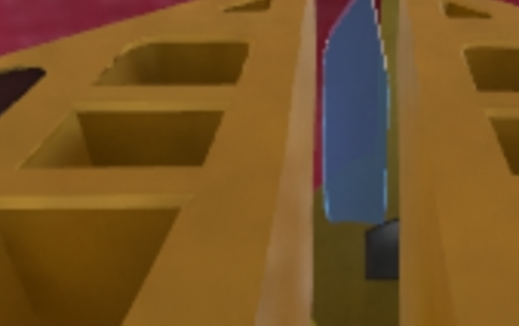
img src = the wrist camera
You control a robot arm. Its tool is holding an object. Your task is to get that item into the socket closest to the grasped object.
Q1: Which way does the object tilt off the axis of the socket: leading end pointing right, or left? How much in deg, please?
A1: right, 1 degree
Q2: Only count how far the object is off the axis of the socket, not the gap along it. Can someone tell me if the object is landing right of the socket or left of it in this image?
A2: It's landing left of it.
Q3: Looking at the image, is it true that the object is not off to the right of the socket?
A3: Yes
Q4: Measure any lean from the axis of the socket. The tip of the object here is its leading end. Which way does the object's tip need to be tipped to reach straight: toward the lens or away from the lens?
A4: Away from the lens, by 17°.
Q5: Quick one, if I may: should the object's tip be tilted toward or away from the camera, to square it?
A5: Away
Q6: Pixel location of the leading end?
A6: [355, 217]
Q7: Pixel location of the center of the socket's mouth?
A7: [417, 247]
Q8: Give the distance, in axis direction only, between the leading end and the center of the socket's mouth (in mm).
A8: 5 mm
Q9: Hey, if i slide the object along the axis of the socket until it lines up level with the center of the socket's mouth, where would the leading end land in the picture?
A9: [355, 243]
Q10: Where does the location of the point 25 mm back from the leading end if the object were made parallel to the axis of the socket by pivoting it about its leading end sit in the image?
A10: [356, 75]
